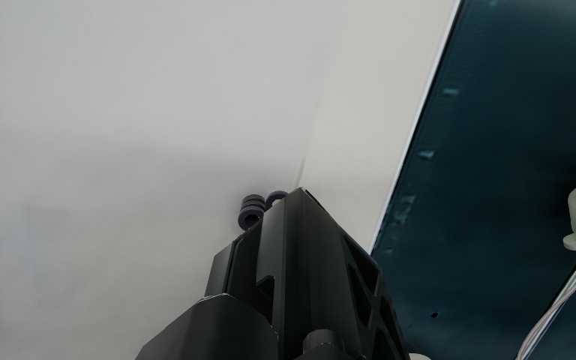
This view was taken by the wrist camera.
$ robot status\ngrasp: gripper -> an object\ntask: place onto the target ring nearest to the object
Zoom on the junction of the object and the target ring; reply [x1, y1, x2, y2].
[230, 130, 360, 260]
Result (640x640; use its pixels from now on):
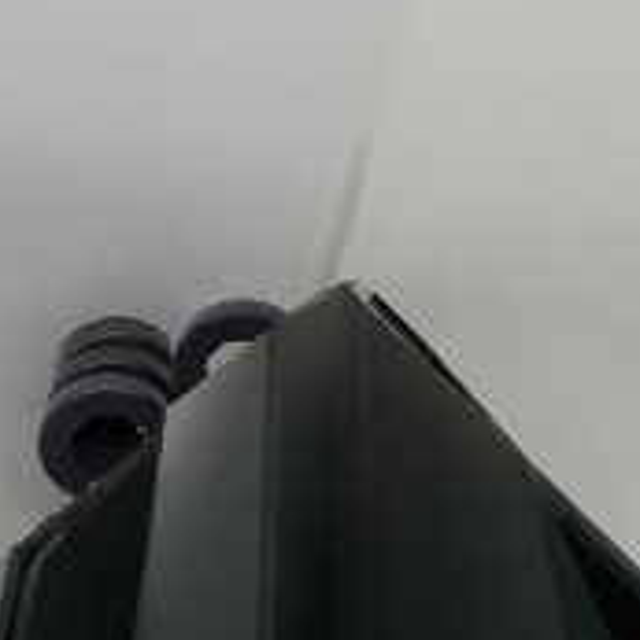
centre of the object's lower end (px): [243, 361]
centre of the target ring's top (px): [108, 448]
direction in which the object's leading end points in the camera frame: [0.00, -0.43, 0.90]
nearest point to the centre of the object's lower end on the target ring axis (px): [108, 465]
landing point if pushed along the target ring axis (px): [241, 344]
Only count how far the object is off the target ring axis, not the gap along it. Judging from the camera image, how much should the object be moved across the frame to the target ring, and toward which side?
9 mm toward the left
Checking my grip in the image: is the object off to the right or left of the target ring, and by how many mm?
Right, 9 mm
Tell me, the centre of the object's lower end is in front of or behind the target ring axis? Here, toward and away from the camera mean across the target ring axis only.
in front
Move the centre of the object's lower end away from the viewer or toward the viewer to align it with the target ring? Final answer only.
away
